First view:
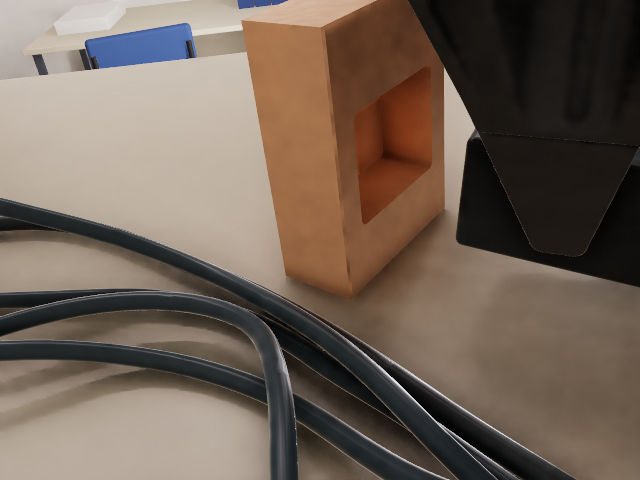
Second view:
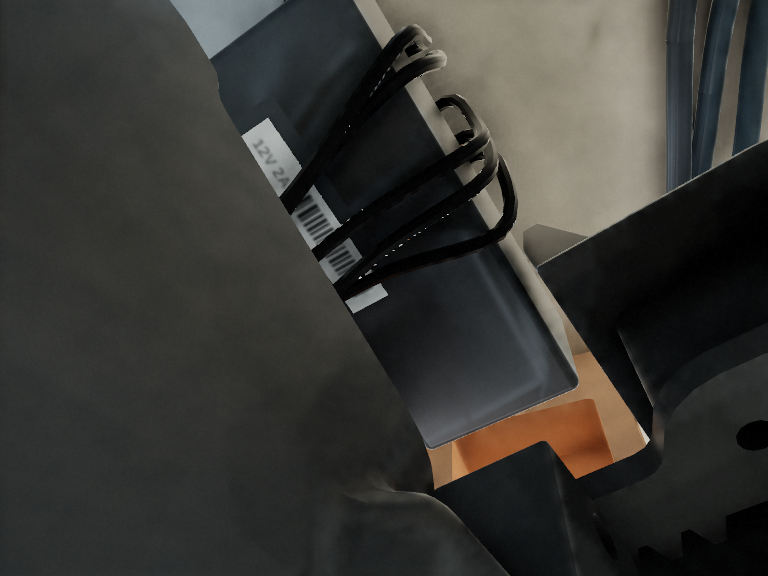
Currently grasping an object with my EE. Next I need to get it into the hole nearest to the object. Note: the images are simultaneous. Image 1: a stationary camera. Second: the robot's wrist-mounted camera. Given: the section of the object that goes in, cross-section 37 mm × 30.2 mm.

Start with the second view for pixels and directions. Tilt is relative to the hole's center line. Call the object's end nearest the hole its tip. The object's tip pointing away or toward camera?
toward
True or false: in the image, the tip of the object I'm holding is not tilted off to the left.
True
